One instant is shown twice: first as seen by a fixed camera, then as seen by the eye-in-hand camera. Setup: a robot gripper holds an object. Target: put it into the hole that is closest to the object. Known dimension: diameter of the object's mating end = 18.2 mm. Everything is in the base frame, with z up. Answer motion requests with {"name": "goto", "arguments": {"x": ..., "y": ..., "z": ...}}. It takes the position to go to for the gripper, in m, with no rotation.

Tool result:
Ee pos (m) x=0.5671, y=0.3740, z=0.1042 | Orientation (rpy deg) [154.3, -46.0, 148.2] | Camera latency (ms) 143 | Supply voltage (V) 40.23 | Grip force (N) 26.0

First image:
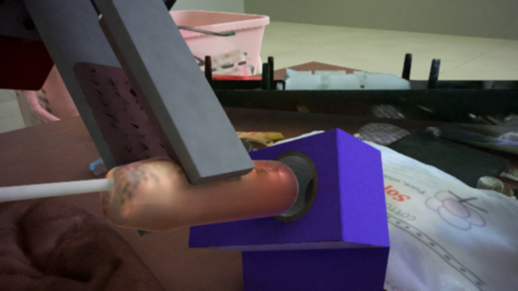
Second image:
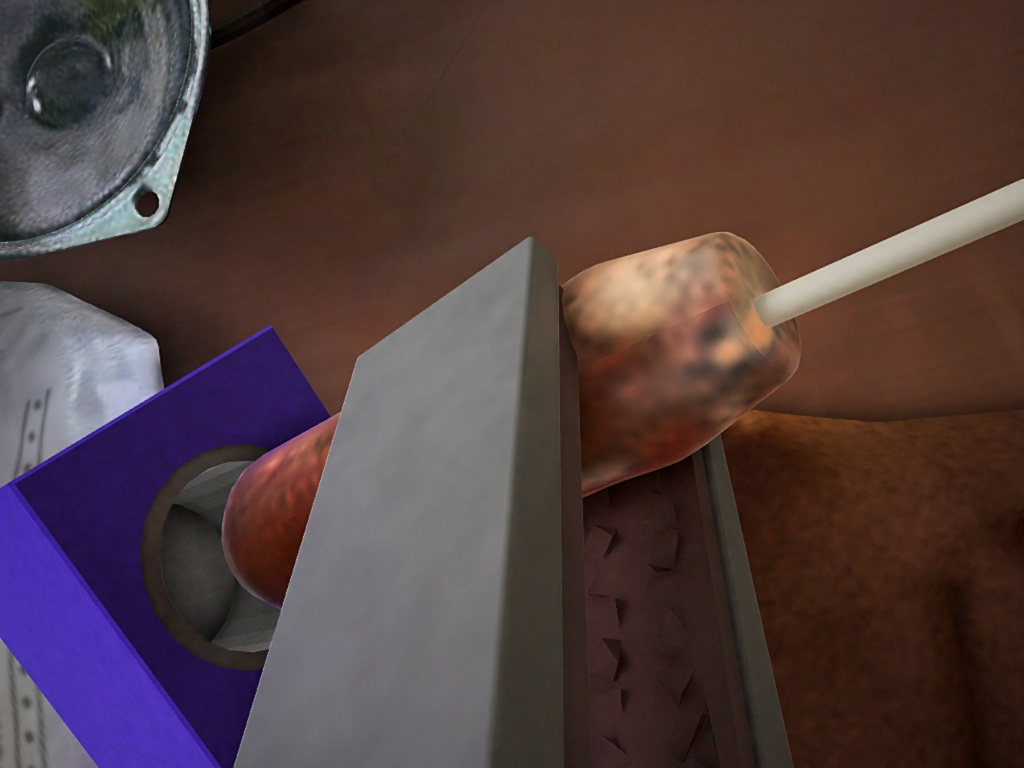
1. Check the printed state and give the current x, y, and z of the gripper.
x=0.5671, y=0.3740, z=0.1042

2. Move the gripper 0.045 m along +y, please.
{"name": "goto", "arguments": {"x": 0.5671, "y": 0.4190, "z": 0.1042}}
